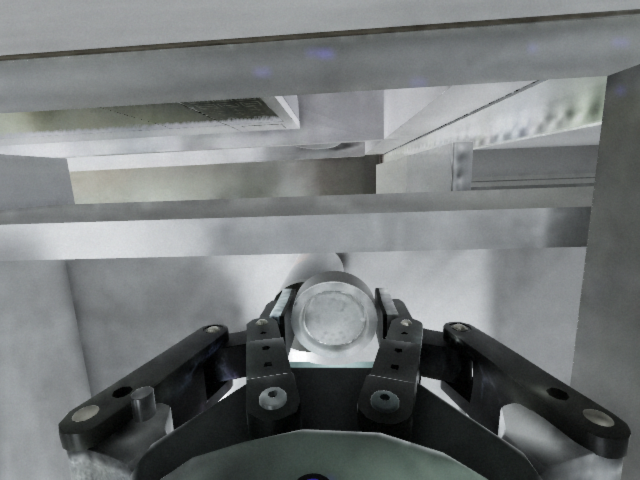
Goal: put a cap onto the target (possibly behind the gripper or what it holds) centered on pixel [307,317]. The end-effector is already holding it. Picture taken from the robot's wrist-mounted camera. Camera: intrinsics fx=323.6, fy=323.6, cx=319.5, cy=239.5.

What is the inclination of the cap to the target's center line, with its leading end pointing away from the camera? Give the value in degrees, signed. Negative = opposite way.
-7
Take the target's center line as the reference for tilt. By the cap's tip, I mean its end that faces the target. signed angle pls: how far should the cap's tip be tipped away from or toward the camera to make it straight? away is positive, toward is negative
+7°
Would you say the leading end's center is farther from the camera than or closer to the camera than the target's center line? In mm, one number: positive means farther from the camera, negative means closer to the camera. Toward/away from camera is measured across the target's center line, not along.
-11
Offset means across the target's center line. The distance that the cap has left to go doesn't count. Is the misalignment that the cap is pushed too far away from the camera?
No
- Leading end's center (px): [334, 307]
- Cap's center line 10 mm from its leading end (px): [334, 318]
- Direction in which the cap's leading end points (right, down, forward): [0.06, -0.31, 0.95]
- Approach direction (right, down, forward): [0.05, -0.19, 0.98]
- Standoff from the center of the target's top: 9 mm
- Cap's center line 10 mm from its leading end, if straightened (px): [334, 316]
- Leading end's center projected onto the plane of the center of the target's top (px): [334, 301]
